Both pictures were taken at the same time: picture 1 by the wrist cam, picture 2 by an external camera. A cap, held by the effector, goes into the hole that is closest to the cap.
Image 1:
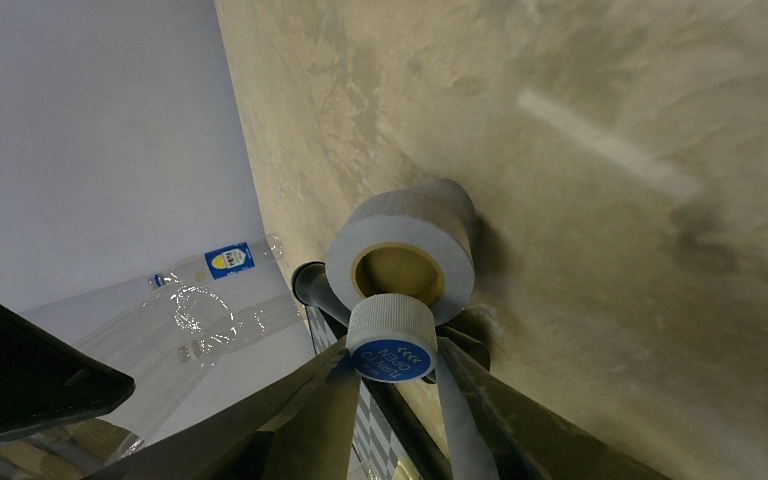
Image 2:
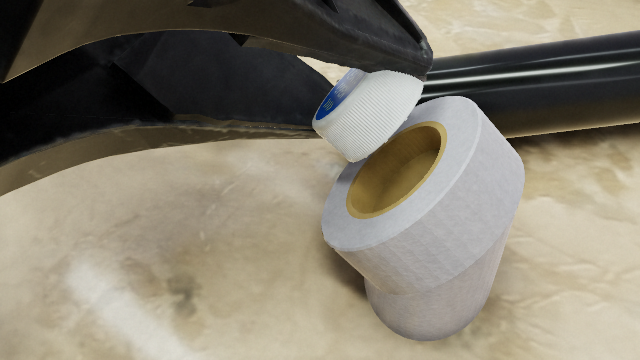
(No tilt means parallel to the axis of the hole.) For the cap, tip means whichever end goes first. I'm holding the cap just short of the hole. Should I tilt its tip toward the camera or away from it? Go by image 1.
Away from the camera.

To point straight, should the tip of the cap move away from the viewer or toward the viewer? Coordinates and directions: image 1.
away

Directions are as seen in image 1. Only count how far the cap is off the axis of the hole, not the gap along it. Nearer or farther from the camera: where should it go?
nearer

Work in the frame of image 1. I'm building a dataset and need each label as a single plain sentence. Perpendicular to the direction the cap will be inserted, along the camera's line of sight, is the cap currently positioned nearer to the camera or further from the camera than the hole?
It is positioned further from the camera.

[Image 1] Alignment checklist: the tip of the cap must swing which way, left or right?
right

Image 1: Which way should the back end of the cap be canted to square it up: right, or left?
It should be canted left.

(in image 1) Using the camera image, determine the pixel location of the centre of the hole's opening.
(396, 282)

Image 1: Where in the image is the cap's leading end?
(391, 320)

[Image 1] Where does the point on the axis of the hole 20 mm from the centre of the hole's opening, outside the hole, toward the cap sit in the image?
(386, 326)

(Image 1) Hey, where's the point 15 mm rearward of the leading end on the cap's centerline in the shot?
(390, 361)

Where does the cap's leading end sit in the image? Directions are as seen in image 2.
(385, 121)

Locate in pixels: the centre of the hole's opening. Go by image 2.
(394, 168)

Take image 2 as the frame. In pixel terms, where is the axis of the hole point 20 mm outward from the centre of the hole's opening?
(346, 119)

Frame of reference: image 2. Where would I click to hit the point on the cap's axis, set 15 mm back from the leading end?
(346, 86)

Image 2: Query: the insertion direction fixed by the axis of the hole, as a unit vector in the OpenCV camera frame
[0.67, 0.64, 0.37]

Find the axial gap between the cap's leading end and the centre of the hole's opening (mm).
8.2 mm

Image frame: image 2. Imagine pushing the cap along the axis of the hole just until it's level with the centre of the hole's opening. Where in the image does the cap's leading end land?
(403, 140)

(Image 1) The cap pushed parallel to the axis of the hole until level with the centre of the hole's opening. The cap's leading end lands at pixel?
(395, 304)

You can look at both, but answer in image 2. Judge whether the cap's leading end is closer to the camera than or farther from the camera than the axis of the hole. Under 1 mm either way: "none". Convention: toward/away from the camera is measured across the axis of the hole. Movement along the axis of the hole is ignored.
Farther

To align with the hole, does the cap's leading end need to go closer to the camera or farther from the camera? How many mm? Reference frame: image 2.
Closer, 9.2 mm
